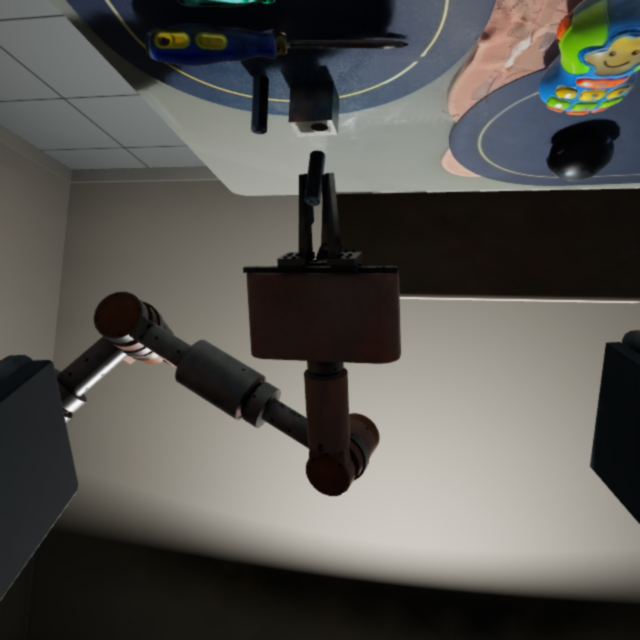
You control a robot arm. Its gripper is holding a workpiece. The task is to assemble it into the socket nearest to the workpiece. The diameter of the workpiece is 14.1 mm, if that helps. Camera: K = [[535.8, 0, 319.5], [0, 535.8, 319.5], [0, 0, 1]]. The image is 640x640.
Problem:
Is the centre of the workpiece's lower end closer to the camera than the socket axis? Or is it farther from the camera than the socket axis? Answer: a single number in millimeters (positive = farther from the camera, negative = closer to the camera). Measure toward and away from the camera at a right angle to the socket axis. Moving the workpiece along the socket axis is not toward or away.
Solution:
-2.5

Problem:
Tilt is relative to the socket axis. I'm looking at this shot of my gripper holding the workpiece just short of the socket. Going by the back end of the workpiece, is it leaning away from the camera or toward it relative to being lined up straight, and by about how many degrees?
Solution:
Toward the camera, 13°
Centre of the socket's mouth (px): [319, 127]
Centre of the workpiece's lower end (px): [317, 154]
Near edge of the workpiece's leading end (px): [318, 150]
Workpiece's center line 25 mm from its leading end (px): [315, 178]
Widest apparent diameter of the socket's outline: 17 px
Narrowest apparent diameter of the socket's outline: 8 px
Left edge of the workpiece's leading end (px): [310, 154]
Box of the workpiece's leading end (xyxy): [310, 149, 325, 159]
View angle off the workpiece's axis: 54 degrees

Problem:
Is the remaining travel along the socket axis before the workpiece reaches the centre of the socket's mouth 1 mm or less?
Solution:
No
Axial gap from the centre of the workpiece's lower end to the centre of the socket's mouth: 27.2 mm
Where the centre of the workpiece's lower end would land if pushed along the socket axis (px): [319, 126]
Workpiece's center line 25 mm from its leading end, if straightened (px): [316, 181]
